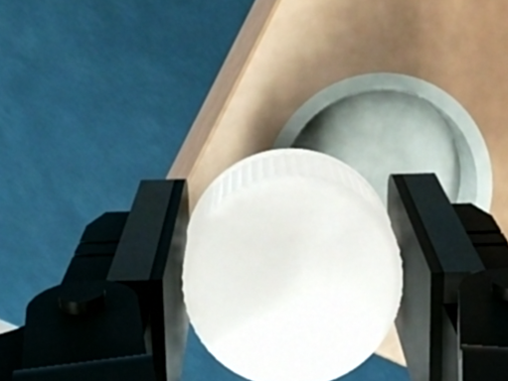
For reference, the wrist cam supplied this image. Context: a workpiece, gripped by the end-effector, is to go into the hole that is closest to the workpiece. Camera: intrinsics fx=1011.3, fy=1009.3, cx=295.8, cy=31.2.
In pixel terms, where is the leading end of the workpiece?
(289, 250)
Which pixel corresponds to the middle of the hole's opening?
(379, 190)
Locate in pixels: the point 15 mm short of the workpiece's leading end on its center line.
(293, 284)
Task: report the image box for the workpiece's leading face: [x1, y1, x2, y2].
[184, 148, 393, 350]
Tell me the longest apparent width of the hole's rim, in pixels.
205 px
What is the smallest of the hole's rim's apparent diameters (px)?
193 px
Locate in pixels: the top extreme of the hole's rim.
(380, 88)
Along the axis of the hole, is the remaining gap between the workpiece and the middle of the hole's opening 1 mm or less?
no
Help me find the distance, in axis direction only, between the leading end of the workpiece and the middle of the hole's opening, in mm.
24.9 mm
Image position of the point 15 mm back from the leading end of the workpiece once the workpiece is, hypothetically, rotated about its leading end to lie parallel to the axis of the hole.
(308, 281)
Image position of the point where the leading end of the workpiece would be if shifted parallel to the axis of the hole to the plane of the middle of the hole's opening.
(264, 210)
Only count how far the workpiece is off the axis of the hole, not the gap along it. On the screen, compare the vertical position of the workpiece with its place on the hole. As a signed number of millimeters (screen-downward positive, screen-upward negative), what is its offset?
+2.7 mm
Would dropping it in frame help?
No
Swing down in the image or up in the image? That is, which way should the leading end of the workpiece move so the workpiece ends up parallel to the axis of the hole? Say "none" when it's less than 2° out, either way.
none
